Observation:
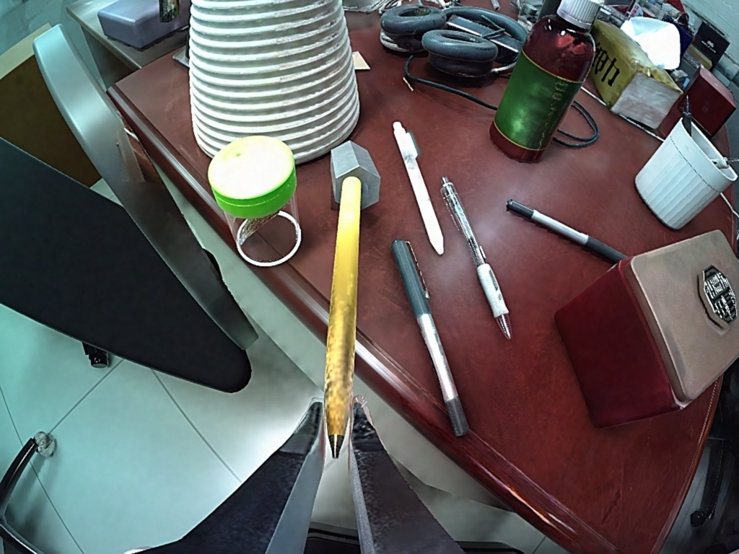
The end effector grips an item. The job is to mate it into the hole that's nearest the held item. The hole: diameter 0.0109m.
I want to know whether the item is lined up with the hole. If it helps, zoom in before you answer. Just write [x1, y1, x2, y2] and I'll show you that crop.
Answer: [300, 140, 400, 240]
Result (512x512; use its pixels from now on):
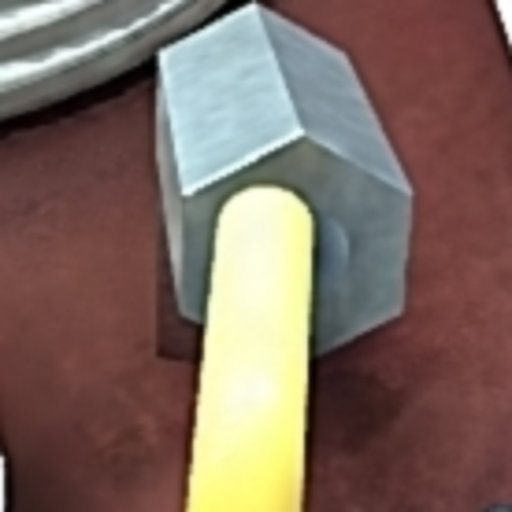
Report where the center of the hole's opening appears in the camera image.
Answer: (295, 255)
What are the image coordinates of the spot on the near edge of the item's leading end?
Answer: (253, 189)
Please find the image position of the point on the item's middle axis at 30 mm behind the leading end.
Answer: (251, 411)
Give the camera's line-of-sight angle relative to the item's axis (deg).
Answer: 33°
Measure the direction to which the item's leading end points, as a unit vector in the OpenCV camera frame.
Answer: [0.00, -0.74, 0.68]
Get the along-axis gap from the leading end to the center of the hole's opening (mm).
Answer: 2.9 mm
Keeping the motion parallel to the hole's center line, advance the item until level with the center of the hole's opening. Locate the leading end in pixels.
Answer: (263, 217)
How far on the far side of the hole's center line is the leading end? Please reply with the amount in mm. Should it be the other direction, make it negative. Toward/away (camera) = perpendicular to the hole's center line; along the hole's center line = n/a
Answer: -5.2
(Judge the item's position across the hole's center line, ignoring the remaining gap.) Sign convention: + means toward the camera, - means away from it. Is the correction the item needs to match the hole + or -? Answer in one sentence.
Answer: The correction is -.
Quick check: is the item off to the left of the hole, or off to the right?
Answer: It's off to the left.
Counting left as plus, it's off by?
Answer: 2.1 mm
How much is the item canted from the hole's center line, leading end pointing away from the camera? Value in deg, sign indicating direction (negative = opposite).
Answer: -9
